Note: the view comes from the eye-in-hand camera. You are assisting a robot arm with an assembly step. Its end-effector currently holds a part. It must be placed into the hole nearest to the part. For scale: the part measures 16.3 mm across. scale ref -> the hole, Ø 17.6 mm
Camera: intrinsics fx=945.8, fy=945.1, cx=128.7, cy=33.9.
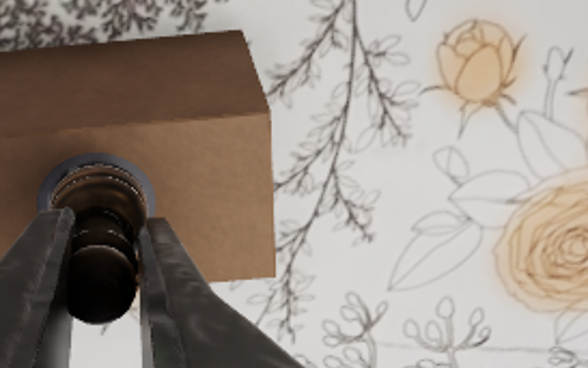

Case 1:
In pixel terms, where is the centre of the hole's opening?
(96, 204)
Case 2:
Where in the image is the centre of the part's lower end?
(98, 209)
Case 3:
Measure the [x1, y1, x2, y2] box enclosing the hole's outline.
[47, 162, 145, 245]
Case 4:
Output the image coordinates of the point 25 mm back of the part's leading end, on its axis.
(97, 290)
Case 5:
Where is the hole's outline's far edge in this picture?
(96, 245)
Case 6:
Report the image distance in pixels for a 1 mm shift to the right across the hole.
5.6
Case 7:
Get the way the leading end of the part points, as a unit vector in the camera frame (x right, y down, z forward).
[-0.03, -0.28, 0.96]
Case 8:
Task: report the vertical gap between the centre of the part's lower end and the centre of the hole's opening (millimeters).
10.5 mm
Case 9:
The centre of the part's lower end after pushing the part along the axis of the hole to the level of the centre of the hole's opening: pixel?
(98, 175)
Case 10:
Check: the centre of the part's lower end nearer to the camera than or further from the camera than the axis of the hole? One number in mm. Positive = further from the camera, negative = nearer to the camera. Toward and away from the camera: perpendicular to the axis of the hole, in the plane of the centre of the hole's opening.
-6.0
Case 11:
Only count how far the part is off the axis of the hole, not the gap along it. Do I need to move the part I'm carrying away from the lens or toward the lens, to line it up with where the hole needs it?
I need to move it away from the lens.
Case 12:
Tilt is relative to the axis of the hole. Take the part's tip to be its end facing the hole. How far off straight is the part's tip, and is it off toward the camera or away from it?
7°, away from the camera
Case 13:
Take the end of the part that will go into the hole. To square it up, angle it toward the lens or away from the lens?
Toward the lens
